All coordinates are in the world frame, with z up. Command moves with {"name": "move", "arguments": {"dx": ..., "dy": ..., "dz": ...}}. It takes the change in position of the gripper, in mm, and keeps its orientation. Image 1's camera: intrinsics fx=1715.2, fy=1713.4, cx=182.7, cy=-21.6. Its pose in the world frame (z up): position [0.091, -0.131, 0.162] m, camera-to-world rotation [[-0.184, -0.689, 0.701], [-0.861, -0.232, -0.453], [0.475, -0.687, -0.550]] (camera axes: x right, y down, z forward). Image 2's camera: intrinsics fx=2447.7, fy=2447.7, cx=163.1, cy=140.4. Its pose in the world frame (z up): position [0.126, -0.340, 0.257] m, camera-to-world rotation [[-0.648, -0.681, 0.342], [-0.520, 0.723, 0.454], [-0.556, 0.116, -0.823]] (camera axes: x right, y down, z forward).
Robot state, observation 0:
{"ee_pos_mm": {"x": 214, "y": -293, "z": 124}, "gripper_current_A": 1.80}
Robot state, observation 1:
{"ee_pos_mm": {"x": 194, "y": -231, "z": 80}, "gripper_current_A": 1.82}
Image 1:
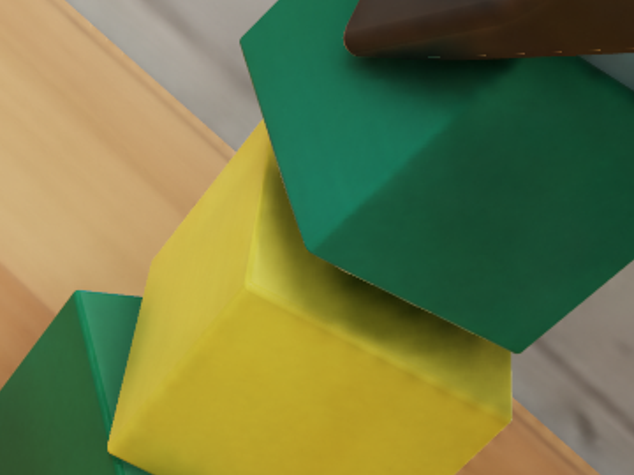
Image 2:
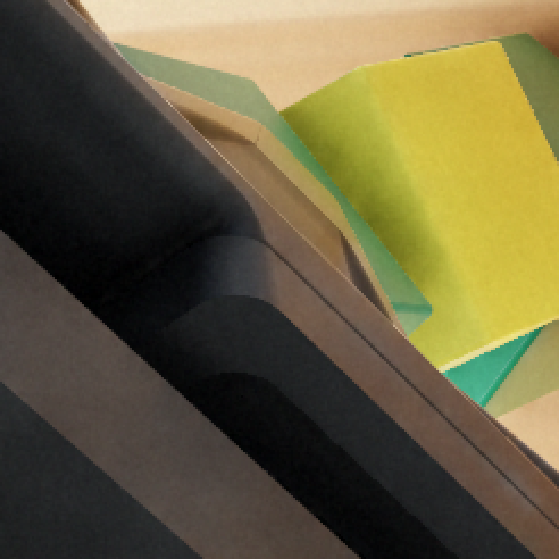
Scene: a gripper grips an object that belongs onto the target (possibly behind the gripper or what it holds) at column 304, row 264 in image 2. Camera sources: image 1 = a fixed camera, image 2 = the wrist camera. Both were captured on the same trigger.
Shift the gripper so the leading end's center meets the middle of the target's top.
{"name": "move", "arguments": {"dx": -2, "dy": -5, "dz": -5}}

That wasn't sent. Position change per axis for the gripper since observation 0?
{"x": -20, "y": 62, "z": -44}

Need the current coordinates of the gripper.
{"x": 194, "y": -231, "z": 80}
